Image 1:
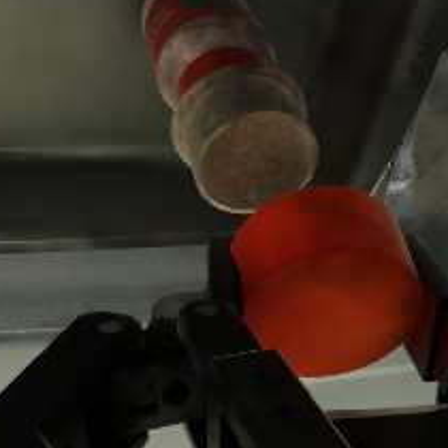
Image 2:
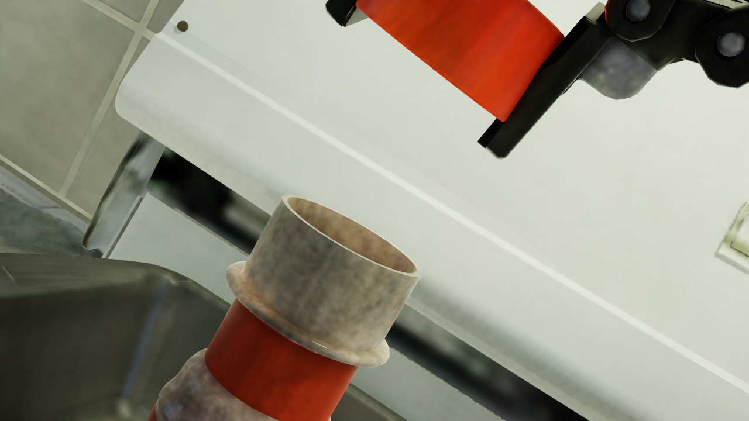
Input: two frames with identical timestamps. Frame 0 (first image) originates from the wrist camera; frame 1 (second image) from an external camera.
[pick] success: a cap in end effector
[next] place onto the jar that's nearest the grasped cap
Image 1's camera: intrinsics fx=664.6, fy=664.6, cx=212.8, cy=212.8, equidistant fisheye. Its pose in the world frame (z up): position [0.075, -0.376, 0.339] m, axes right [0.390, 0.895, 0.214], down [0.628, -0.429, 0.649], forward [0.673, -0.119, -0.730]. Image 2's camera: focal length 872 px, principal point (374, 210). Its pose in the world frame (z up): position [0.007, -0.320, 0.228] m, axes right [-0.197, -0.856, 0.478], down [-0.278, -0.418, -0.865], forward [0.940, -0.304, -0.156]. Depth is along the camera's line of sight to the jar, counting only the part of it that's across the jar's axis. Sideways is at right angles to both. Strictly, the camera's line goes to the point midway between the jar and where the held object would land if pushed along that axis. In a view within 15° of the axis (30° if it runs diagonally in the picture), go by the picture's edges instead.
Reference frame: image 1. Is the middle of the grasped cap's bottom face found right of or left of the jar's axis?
right
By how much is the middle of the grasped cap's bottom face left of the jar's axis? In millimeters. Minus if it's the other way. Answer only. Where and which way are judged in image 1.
-4
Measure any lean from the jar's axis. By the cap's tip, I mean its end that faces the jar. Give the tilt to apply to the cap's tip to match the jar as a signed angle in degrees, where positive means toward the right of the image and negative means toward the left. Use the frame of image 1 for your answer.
-8°
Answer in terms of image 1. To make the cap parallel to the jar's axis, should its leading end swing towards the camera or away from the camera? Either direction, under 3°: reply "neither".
towards
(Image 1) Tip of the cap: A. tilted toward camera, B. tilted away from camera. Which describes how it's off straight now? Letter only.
B
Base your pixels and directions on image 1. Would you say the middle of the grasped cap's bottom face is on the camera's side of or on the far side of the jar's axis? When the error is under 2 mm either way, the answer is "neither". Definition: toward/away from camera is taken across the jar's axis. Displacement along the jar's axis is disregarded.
camera's side
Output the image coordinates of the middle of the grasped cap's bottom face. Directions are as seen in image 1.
(315, 254)
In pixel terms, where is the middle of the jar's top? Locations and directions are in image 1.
(258, 165)
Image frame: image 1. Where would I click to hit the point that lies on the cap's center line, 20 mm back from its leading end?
(329, 315)
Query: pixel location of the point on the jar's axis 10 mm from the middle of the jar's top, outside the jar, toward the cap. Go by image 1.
(267, 186)
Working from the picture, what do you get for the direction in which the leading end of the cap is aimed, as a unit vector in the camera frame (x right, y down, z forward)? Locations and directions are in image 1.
[-0.05, -0.65, 0.76]
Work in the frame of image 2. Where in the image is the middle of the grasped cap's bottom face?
(430, 64)
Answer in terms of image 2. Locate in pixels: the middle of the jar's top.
(353, 233)
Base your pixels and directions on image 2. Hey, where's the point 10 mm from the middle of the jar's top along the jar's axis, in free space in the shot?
(372, 197)
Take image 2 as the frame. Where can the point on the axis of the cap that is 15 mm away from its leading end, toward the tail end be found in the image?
(471, 11)
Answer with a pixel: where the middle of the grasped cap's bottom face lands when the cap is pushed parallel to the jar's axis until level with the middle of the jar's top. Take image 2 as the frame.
(339, 230)
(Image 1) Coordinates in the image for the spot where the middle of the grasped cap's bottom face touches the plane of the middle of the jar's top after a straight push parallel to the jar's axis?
(267, 150)
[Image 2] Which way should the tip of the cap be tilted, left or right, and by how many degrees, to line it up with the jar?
Right, 9 degrees
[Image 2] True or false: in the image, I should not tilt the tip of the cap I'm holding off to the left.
True
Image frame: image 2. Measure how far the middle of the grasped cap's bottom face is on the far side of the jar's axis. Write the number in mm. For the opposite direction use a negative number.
-5
